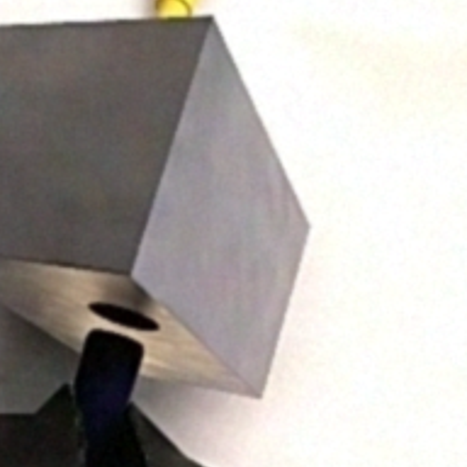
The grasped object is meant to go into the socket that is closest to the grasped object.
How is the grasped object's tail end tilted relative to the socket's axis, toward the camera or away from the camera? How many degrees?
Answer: 0°

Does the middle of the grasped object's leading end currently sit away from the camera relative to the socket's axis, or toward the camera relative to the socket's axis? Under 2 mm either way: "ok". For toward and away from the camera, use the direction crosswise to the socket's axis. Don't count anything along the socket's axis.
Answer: Away

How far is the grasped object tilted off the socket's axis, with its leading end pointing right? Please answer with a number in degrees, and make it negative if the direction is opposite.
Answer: -1
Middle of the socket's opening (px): [123, 317]
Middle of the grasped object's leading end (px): [117, 338]
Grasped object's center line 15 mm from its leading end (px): [93, 416]
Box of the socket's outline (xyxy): [88, 302, 159, 331]
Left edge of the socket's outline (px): [87, 305]
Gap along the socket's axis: 2 mm
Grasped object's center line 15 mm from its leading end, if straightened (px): [92, 416]
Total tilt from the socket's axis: 1°
